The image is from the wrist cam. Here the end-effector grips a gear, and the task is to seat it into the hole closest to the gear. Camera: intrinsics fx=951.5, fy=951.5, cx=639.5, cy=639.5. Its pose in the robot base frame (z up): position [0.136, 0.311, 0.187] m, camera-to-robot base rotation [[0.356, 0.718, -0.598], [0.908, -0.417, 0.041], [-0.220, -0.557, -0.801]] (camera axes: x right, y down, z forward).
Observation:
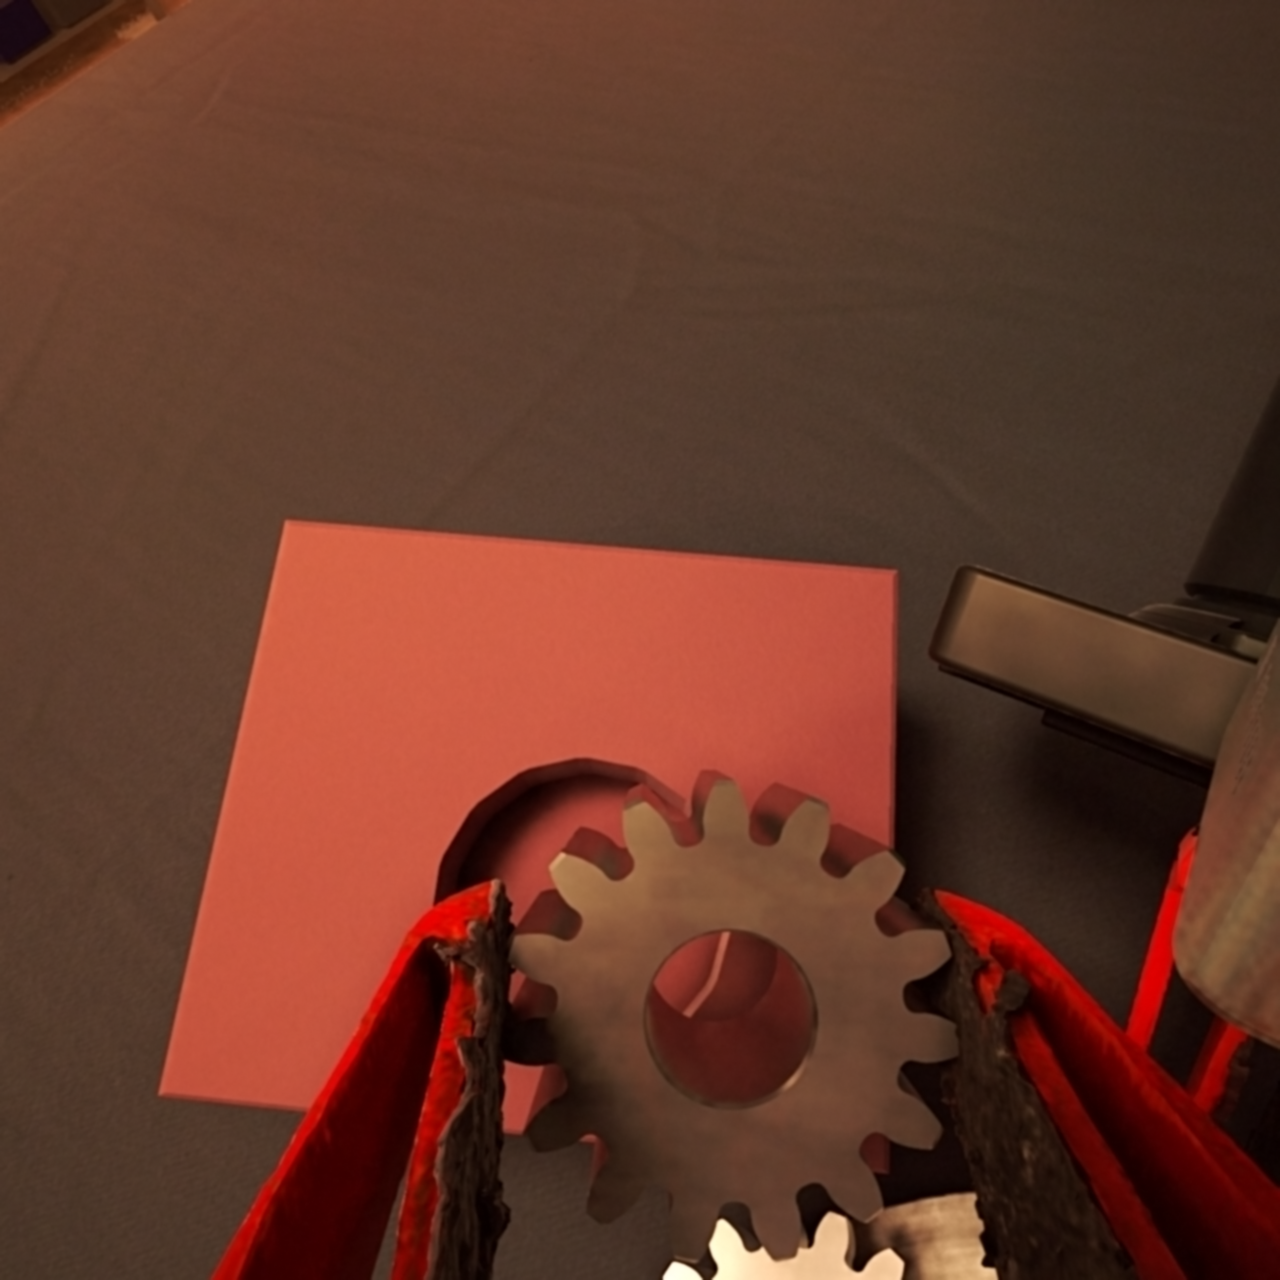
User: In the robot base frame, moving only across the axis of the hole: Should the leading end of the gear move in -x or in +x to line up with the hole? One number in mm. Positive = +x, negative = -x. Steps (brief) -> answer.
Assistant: Move right ≈ -17.3 mm, along [0.36, 0.91, -0.21]
Move down in the image ≈ -6.0 mm, along [0.86, -0.41, -0.30]
x: -17.3 × 0.36 + -6.0 × 0.86 = -11.4 mm
=> -11.4

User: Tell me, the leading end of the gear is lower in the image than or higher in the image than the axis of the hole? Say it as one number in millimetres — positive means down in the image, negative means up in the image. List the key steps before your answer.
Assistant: Leading end at (711, 953), hole at (581, 906)
Gap along the axis ≈ 27.9 mm
Pushed straight in, it lands at (700, 949)
Its miss has a component of 43.1 px down in the image
Scale that way ≈ 7.19 px/mm
Offset = 43.1 / 7.19 = 6.0 mm
=> 6.0

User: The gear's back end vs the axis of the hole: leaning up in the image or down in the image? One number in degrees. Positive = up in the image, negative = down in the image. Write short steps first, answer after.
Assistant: Leading end at (711, 953)
20 mm back along its center line: (725, 1001)
If it were straight, that would be at (724, 957)
The difference has a component of 44.5 px down in the image
At about 11.07 px/mm, that's 44.5 / 11.07 = 4.0 mm
Its back end leans asin(4.0 / 20) = 12° that way, so its leading end points up in the image
=> -12

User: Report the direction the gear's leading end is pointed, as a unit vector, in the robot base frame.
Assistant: [-0.52, 0.01, -0.85]

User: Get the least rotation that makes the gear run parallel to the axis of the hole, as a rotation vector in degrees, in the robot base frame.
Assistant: [-4, -11, 2]

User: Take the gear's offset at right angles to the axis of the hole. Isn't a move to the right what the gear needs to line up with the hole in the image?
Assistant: No

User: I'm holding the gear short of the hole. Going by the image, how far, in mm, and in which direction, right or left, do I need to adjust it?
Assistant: 17.3 mm, left

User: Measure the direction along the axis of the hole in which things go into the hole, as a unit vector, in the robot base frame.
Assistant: [-0.35, -0.07, -0.93]

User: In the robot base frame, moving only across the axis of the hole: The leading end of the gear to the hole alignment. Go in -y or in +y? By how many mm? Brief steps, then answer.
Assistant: Move right ≈ -17.3 mm, along [0.36, 0.91, -0.21]
Move down in the image ≈ -6.0 mm, along [0.86, -0.41, -0.30]
y: -17.3 × 0.91 + -6.0 × -0.41 = -13.3 mm
=> 13.3 mm -y

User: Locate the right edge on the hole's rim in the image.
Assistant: (732, 906)

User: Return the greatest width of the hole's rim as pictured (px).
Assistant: 311

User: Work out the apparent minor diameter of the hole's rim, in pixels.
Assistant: 296

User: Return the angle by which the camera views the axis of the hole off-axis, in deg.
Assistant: 4

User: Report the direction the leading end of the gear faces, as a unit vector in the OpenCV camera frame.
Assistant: [0.01, 0.10, 1.00]

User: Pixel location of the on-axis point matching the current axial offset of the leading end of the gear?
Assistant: (564, 900)

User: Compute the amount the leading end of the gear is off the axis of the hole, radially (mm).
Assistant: 18.3
